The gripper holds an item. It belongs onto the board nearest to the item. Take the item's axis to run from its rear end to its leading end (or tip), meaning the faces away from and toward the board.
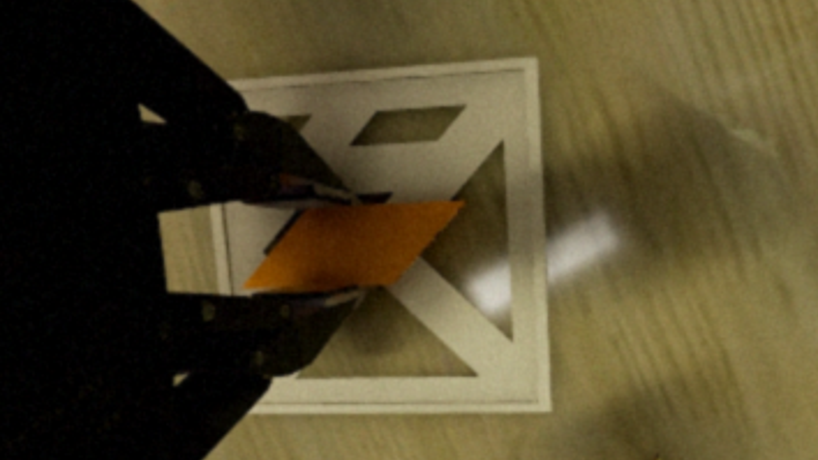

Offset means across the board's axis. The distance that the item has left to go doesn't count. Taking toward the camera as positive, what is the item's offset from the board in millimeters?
-7.6 mm
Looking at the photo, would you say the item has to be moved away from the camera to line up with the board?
No
